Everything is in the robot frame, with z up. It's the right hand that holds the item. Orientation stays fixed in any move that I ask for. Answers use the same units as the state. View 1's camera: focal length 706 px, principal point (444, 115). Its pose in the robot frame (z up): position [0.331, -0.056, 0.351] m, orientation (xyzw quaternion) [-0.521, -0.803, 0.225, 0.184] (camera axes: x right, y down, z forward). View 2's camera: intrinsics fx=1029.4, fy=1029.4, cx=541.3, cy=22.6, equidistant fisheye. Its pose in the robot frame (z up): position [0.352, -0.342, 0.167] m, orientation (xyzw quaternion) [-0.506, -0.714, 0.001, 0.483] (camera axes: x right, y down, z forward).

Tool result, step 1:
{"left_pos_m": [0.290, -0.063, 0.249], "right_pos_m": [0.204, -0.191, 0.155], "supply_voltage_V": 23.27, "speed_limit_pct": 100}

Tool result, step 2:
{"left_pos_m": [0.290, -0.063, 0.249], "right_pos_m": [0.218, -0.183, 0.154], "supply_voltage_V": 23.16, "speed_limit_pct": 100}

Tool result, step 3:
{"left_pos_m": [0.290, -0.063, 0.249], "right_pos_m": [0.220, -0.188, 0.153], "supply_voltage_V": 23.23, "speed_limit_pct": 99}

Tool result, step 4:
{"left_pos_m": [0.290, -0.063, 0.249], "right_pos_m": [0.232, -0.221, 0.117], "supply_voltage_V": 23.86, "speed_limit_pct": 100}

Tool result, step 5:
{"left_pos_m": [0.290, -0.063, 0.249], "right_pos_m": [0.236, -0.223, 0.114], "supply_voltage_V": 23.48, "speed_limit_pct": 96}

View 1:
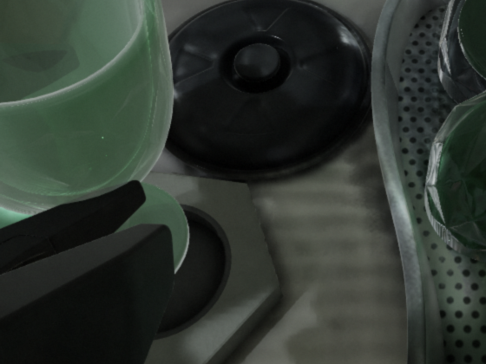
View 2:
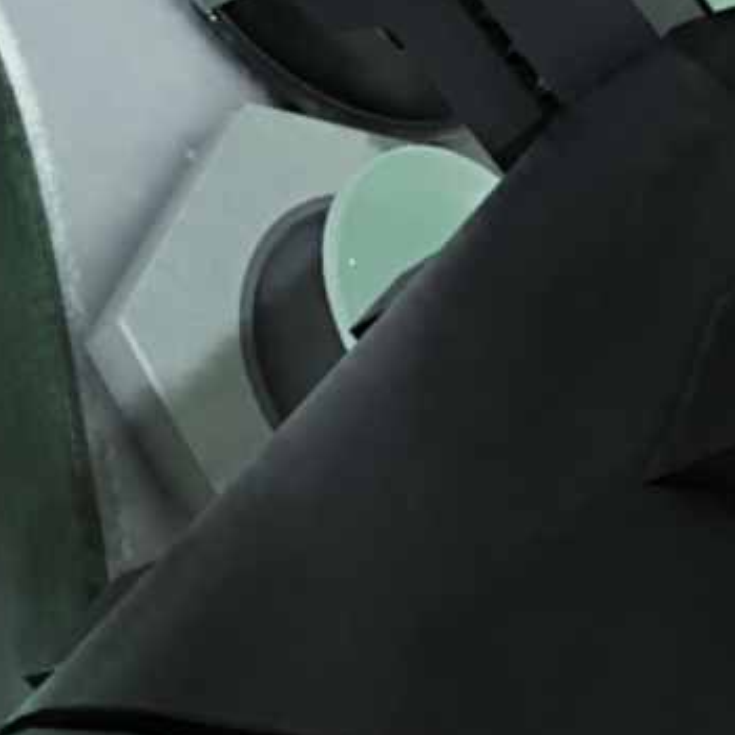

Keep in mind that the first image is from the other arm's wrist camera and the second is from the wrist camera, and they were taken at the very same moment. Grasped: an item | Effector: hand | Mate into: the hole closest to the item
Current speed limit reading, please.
96%
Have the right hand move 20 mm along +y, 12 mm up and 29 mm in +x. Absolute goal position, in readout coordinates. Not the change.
[0.265, -0.203, 0.126]
